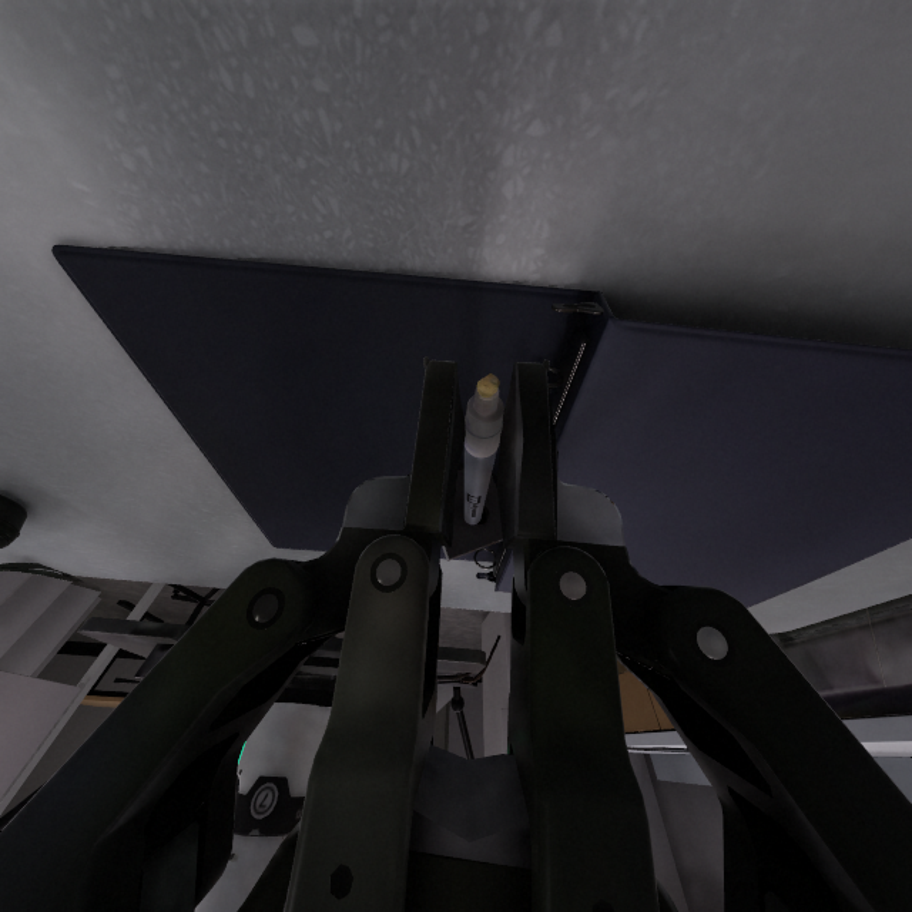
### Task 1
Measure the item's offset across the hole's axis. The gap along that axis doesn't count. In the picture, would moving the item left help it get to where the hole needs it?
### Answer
No
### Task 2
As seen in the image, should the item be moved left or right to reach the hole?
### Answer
Right
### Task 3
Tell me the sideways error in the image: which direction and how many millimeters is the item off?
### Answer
Left, 4.6 mm
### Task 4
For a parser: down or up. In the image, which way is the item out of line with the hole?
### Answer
down
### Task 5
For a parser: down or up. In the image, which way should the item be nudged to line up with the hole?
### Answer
up
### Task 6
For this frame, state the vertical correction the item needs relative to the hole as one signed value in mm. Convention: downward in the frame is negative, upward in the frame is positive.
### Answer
+1.8 mm
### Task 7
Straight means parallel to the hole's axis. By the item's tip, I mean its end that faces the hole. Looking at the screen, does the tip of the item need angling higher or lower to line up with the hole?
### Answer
Higher
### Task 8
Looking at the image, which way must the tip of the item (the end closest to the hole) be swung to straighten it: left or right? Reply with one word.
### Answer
left
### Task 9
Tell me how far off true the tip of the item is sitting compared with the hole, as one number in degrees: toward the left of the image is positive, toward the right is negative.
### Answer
-5°
